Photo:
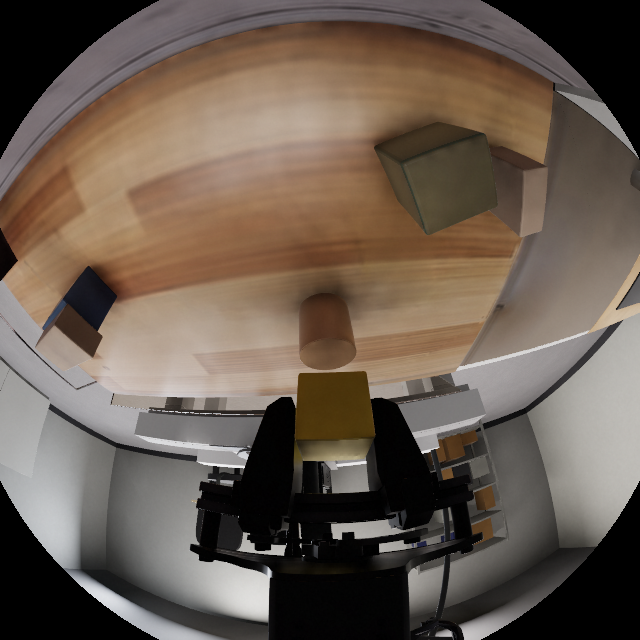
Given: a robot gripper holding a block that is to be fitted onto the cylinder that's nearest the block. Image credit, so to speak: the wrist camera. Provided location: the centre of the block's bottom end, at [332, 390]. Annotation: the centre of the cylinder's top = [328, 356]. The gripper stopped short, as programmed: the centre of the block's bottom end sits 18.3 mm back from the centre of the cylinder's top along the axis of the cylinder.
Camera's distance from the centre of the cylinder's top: 12.0 cm
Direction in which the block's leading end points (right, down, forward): [-0.01, -0.67, 0.74]
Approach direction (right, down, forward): [-0.07, -0.74, 0.67]
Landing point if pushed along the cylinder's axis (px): [328, 356]
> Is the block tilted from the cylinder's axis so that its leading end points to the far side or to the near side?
Far side
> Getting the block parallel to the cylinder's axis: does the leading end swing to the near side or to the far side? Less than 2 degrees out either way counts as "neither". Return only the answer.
Near side
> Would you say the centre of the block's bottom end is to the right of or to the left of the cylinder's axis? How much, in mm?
Right, 0.2 mm
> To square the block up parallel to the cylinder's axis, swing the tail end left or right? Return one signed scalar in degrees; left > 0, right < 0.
-3.1
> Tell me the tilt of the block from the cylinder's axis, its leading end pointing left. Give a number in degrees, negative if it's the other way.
-3.1
